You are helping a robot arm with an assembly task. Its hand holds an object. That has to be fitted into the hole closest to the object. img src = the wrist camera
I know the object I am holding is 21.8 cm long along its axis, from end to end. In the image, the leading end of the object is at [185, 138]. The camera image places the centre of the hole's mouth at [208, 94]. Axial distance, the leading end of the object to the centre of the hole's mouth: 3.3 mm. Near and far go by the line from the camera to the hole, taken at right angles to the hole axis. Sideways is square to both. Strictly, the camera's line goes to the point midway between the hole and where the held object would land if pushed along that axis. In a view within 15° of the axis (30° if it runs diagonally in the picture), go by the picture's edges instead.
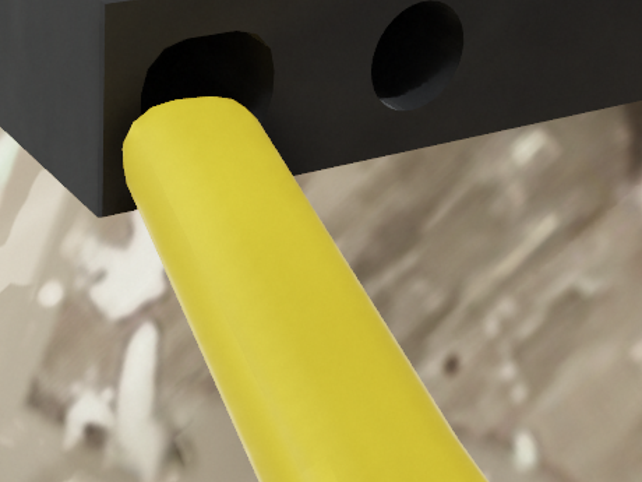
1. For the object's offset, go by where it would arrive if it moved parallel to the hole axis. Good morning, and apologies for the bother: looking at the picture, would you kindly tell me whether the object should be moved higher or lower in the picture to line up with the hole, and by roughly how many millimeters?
Higher, by 5.2 mm
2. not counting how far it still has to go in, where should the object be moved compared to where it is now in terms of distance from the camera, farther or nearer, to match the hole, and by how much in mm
farther, 1.7 mm
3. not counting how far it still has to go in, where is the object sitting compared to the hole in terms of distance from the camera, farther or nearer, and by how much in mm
nearer, 1.7 mm
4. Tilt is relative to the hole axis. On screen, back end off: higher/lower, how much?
Lower, 17°
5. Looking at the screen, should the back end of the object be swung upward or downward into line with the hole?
upward
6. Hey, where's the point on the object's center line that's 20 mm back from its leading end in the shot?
[252, 268]
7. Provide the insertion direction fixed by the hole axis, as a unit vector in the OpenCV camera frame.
[-0.54, -0.50, 0.67]
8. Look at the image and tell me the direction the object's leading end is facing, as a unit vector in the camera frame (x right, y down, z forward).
[-0.37, -0.74, 0.57]
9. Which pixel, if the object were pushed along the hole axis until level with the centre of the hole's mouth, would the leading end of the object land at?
[169, 126]
